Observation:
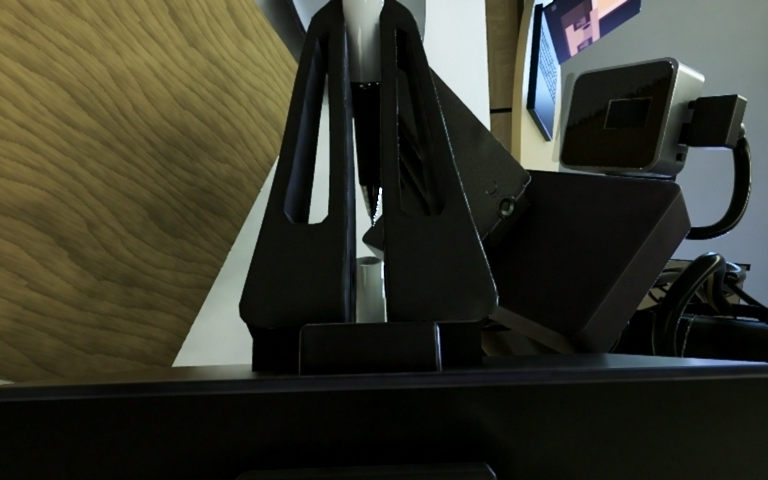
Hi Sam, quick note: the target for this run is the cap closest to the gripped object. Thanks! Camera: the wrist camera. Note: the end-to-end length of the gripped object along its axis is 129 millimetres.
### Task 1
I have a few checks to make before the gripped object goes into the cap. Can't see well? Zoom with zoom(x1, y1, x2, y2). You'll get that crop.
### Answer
zoom(270, 90, 480, 300)
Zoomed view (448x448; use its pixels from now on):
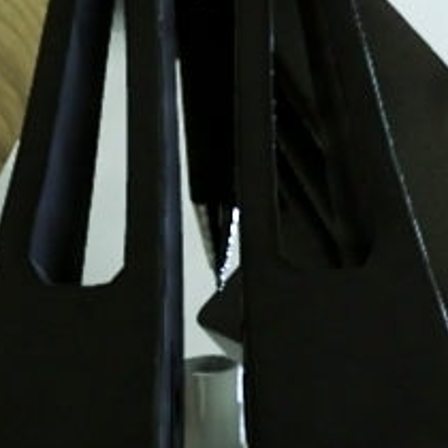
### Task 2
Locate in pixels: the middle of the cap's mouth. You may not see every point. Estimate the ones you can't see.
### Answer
(209, 364)
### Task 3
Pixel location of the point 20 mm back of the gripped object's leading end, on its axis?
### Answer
(212, 138)
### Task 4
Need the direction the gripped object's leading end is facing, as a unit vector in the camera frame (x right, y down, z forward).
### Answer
[0.03, 0.91, 0.42]
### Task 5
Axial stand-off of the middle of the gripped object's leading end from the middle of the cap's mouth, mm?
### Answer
12 mm
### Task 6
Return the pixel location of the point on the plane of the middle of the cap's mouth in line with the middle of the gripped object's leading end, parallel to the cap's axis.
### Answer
(223, 383)
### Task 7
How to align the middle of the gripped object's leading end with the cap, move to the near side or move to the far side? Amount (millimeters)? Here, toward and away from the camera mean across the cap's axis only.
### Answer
Far side, 8 mm
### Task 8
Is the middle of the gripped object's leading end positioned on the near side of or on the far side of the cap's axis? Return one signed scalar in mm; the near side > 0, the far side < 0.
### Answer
+8
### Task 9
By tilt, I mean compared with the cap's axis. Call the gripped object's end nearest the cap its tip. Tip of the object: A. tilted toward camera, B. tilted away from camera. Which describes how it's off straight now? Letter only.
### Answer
B
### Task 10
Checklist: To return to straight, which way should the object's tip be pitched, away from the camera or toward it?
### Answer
The tip should be pitched 9° toward the camera.
